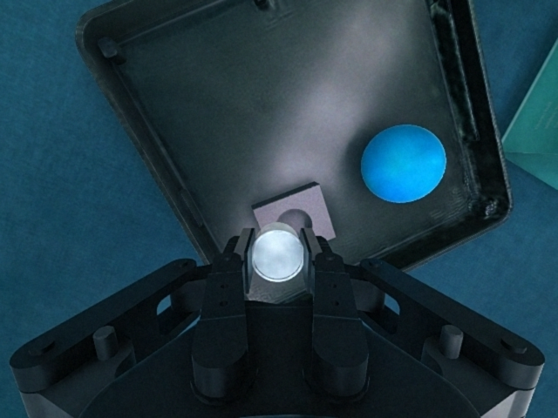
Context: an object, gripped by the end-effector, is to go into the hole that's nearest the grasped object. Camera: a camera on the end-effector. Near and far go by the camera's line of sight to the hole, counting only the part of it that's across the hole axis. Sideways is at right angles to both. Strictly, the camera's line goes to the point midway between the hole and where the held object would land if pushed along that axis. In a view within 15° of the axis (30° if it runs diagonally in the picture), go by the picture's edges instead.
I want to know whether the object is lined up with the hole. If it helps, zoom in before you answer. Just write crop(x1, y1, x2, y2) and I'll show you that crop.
crop(180, 130, 340, 290)
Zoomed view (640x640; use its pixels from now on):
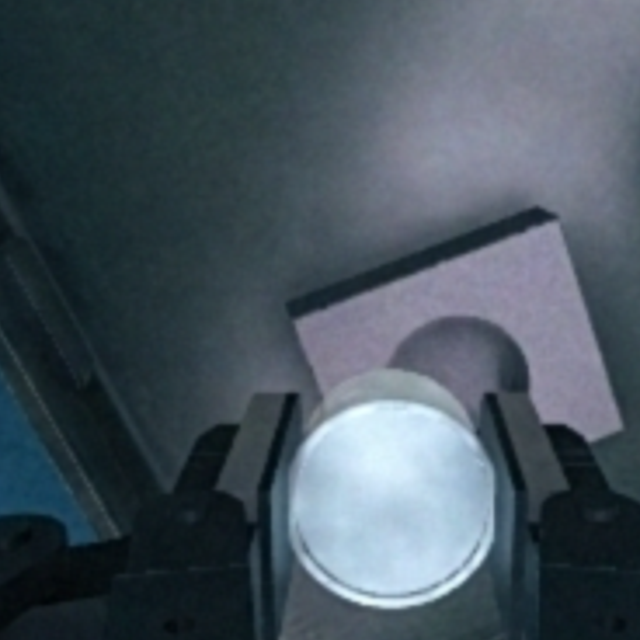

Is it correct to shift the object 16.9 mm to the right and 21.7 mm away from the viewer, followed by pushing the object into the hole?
Not yet. Tilt the object's tail end 6 degrees to the right and 7 degrees away from the viewer, pivoting on its leading end. Then make that move, and push it straight in.
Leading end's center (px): (389, 452)
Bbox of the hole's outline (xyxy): [381, 315, 529, 461]
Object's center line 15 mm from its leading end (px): (390, 484)
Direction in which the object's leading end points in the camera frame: [-0.02, -0.18, 0.98]
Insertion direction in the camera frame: [-0.16, -0.22, 0.96]
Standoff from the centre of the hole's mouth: 65.3 mm
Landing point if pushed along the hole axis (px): (344, 349)
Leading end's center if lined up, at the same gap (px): (541, 503)
